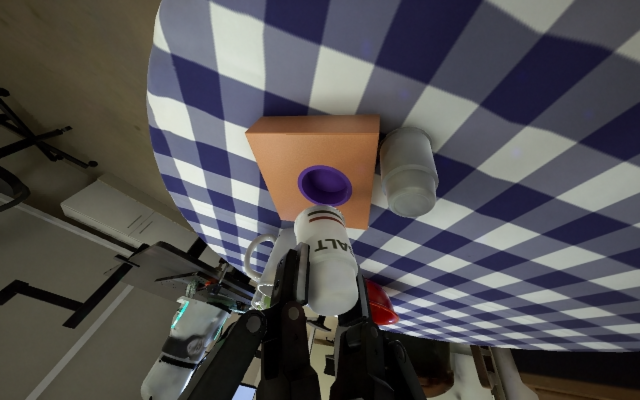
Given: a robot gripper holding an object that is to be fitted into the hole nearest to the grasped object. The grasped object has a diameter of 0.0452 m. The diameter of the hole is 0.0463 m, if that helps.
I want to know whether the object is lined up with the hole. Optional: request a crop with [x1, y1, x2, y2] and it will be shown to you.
[210, 110, 430, 330]
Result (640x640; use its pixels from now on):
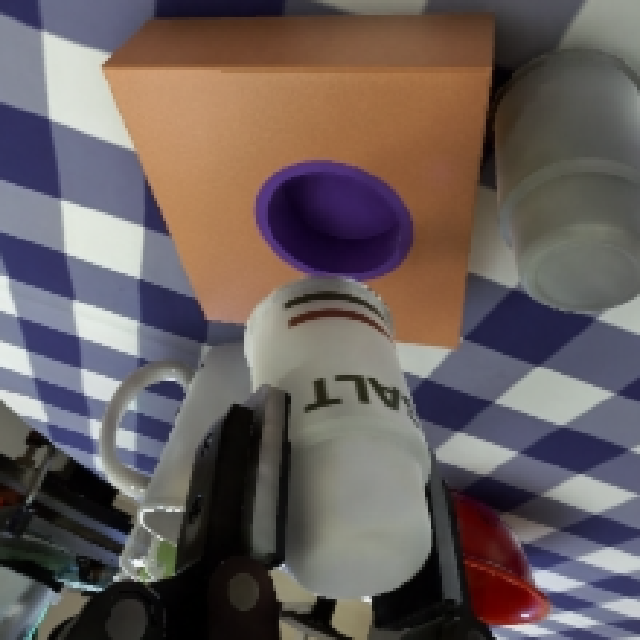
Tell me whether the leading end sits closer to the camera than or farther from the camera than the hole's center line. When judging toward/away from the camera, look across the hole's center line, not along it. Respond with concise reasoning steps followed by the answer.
Leading end at (319, 336), hole at (332, 227)
Gap along the axis ≈ 37.8 mm
Pushed straight in, it lands at (343, 249)
Its miss has a component of 17.8 px farther from the camera
Scale that way ≈ 2.04 px/mm
Offset = 17.8 / 2.04 = 8.7 mm
Answer: Farther
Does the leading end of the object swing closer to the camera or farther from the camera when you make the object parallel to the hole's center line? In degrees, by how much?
Closer, 20°
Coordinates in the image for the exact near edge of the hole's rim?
(346, 175)
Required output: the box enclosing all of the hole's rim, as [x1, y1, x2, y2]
[266, 171, 401, 274]
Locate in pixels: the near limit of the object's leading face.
(330, 273)
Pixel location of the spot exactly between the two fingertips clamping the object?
(332, 425)
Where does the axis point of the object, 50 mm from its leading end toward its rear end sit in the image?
(344, 474)
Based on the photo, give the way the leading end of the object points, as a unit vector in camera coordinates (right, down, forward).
[-0.12, -0.51, 0.85]
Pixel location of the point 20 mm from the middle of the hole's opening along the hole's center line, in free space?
(319, 270)
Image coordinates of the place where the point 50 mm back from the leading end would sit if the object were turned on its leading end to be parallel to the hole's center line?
(272, 501)
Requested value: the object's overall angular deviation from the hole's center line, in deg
26°
